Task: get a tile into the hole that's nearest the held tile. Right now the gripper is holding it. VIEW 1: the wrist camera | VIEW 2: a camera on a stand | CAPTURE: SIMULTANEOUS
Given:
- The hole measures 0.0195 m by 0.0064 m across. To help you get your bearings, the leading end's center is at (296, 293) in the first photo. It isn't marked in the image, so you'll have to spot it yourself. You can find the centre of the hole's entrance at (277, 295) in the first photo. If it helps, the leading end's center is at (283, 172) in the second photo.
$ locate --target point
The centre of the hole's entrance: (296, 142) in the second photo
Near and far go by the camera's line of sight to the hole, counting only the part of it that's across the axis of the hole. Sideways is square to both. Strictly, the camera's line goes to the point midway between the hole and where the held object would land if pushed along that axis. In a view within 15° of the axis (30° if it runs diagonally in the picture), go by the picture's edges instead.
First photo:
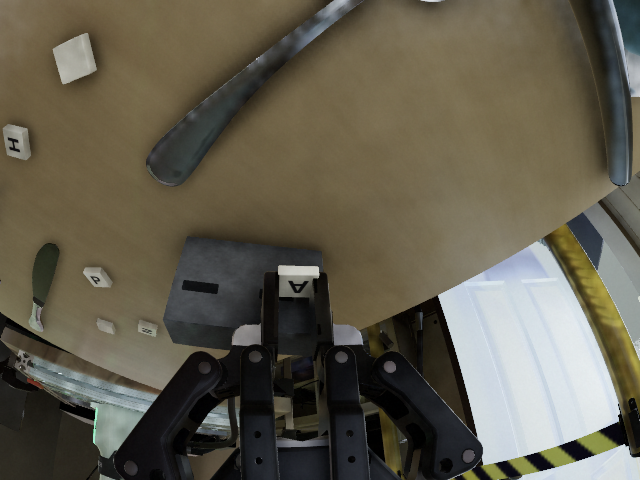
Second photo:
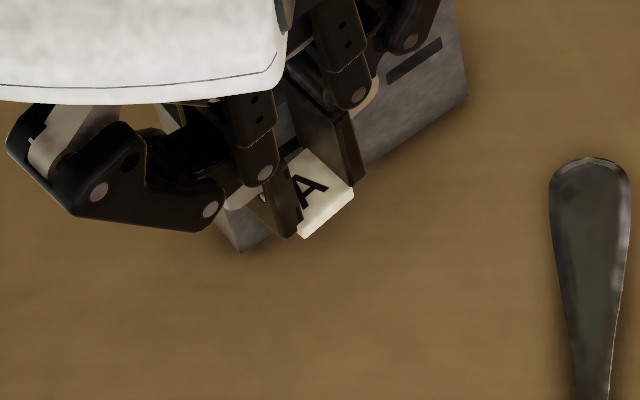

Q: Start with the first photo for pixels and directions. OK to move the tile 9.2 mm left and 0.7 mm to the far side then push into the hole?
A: No. Tilt the tile's back end 6.5° right, pivoting on its leading end. Then make that move, and guide it straight in.
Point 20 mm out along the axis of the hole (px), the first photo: (282, 272)
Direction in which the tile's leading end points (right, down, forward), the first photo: [-0.11, 0.70, 0.71]
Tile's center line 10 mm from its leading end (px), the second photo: (307, 194)
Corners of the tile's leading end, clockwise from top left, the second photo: (256, 189), (307, 145), (310, 156), (259, 199)
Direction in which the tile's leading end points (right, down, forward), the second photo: [-0.66, -0.60, 0.45]
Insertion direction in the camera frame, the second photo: [-0.57, -0.67, 0.48]
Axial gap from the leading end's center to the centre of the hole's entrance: 7.1 mm
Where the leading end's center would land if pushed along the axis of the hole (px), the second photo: (269, 155)
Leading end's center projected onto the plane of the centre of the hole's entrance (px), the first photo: (294, 300)
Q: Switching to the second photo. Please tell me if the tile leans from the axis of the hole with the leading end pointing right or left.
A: Left
